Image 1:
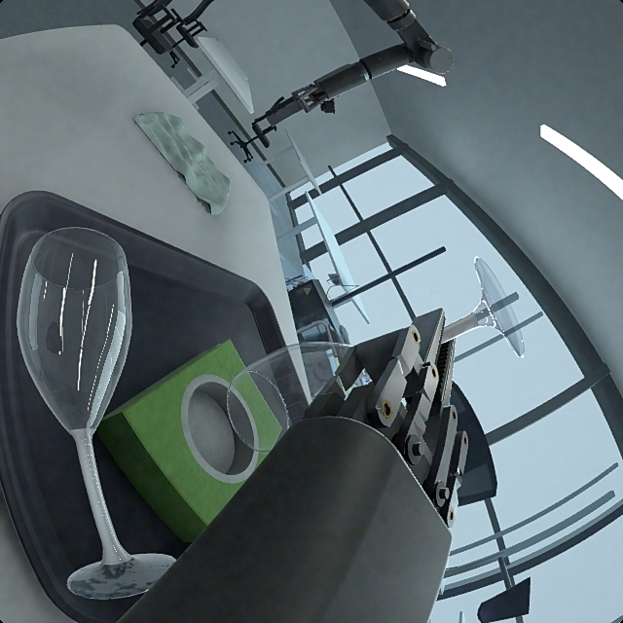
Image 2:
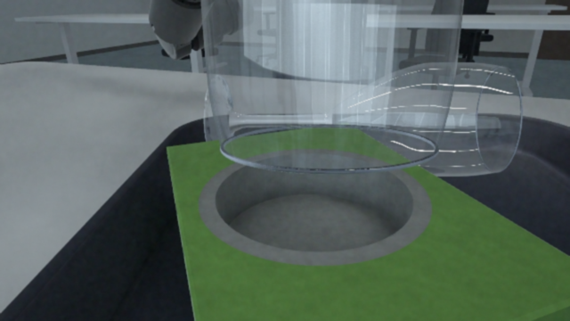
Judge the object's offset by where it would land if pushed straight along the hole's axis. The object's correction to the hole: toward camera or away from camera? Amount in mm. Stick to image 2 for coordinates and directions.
Away from camera, 17.0 mm.

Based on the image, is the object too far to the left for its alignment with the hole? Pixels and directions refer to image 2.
No

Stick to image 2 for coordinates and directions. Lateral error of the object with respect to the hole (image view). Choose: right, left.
Right

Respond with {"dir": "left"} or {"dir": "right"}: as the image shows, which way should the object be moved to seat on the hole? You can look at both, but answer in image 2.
{"dir": "left"}

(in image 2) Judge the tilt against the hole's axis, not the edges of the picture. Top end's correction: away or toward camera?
toward

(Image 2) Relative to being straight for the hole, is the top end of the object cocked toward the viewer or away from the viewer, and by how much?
Away from the viewer, 9°
